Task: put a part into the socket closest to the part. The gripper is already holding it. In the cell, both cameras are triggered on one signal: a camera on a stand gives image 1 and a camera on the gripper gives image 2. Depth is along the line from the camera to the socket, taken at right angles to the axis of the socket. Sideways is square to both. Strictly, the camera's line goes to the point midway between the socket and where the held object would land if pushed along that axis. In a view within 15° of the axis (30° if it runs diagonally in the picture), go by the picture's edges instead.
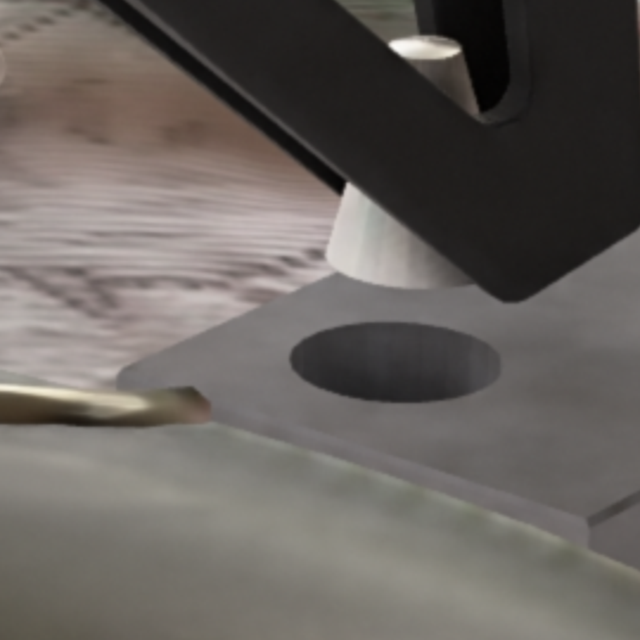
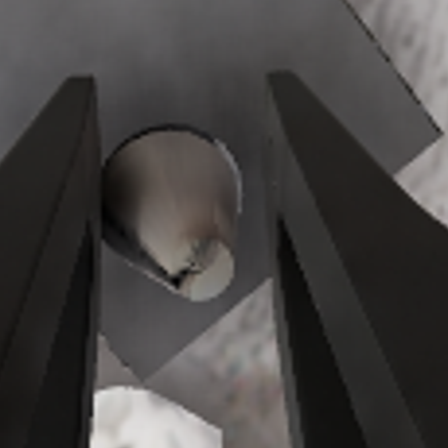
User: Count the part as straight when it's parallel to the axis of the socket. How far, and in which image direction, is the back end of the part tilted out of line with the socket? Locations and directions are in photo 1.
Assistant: 2° to the left
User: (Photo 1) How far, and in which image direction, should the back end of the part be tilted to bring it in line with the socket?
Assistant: 2° to the right
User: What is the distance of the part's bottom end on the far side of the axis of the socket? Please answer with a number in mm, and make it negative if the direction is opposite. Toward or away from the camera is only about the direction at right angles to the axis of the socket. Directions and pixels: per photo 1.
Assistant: +2.5
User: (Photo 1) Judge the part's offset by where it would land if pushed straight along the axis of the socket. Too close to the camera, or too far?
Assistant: Too far.
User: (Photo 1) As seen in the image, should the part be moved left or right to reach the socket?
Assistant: Left
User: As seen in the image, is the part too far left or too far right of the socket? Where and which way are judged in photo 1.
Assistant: Too far right
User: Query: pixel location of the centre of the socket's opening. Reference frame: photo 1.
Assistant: (396, 361)
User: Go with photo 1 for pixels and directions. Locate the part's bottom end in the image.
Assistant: (422, 257)
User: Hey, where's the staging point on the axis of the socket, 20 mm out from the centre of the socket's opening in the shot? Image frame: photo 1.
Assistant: (405, 134)
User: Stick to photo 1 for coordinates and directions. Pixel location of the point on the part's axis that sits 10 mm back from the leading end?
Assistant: (422, 143)
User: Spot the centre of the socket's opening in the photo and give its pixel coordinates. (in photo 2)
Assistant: (168, 197)
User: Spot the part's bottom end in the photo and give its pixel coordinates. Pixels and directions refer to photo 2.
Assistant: (166, 201)
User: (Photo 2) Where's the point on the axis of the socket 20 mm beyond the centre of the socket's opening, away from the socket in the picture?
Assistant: (208, 261)
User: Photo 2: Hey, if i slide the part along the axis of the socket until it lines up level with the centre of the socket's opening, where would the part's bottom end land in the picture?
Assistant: (152, 178)
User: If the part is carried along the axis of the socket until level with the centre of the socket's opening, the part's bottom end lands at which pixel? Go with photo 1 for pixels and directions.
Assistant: (418, 351)
